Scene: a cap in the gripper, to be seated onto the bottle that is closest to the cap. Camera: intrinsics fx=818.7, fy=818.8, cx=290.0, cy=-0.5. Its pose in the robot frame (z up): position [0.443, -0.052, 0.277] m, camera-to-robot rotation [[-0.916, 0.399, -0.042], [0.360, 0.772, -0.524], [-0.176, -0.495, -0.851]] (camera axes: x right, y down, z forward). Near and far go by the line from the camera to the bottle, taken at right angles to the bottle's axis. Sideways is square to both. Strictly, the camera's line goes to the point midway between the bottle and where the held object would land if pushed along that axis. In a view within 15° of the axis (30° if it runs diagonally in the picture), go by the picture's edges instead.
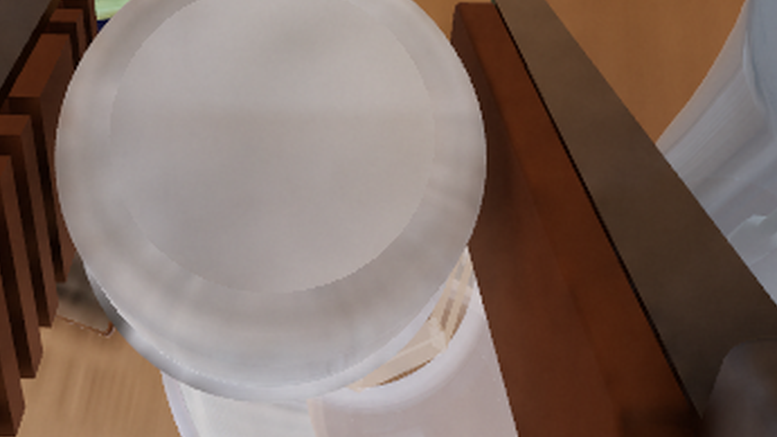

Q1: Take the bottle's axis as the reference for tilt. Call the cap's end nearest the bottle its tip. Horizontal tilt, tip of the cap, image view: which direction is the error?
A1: Left

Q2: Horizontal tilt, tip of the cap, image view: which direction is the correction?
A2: Right

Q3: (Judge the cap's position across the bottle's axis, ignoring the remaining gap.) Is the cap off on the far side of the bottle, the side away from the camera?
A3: Yes

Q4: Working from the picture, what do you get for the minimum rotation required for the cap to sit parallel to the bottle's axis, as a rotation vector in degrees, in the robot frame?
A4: [6, 11, 0]

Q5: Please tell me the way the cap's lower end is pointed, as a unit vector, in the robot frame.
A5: [0.19, -0.10, -0.98]

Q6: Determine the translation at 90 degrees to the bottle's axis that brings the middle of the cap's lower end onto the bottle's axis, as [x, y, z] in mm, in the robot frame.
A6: [-3.8, 1.8, 0.0]

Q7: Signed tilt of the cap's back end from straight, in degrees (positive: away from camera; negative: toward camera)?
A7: -7°

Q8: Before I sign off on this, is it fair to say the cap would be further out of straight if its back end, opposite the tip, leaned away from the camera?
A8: No

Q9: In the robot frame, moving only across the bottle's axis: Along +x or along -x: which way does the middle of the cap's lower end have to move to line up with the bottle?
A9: -x
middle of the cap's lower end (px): (269, 196)
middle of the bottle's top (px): (338, 232)
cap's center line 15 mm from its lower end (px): (272, 133)
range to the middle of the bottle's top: 7.8 cm
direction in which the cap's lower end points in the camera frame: [-0.03, 0.48, 0.88]
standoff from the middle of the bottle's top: 11 mm
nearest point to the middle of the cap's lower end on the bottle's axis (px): (321, 197)
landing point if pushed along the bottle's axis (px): (293, 230)
